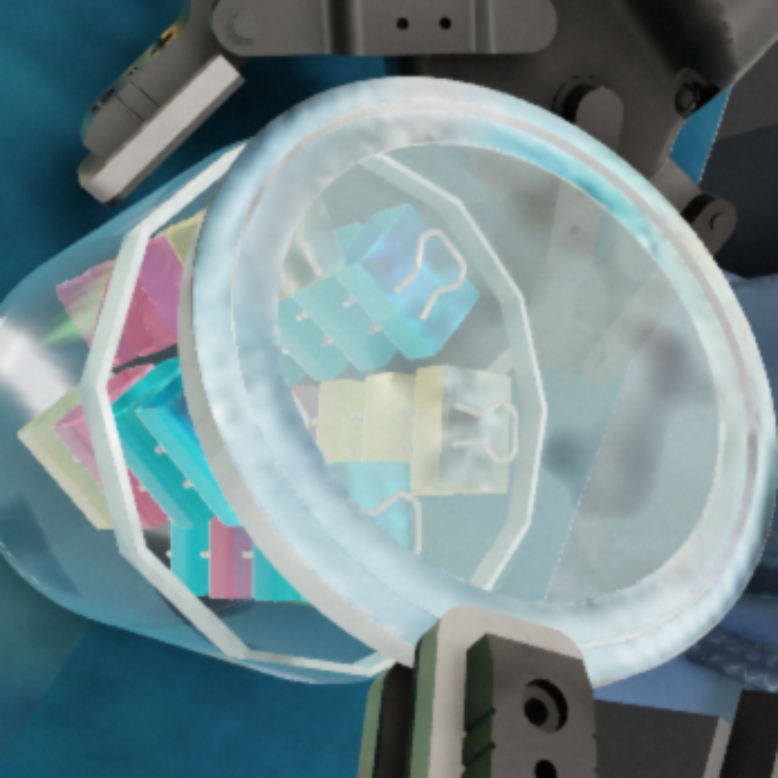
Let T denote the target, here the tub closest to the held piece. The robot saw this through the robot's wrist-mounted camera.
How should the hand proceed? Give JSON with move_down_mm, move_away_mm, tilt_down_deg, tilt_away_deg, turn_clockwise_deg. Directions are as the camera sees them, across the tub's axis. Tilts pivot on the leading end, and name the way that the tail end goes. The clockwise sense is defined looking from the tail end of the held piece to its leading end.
{"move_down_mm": 2.2, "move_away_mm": -5.1, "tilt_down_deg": 20, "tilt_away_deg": 11, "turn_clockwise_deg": 0}
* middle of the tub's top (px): (367, 400)
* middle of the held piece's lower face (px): (507, 369)
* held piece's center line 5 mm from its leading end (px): (522, 356)
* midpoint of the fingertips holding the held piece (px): (474, 706)
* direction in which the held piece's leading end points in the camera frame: [-0.54, 0.41, 0.73]
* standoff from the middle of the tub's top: 30.9 mm
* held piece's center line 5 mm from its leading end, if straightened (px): (529, 366)
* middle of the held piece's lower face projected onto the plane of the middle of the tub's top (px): (388, 386)
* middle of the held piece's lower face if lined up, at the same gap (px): (487, 385)
